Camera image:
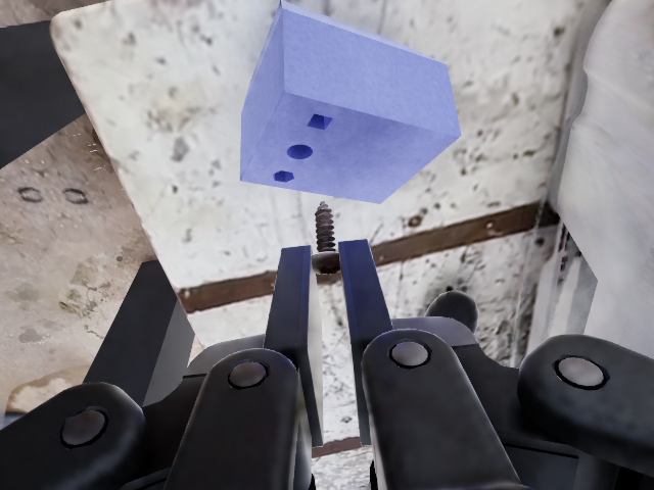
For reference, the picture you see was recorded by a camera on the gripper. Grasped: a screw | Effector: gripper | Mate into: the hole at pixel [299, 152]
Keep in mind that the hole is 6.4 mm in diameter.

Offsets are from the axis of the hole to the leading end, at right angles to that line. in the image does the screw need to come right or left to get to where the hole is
left

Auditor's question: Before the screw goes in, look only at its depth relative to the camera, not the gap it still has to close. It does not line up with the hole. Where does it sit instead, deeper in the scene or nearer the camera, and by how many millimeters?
Nearer the camera, 1.9 mm

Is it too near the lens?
Yes
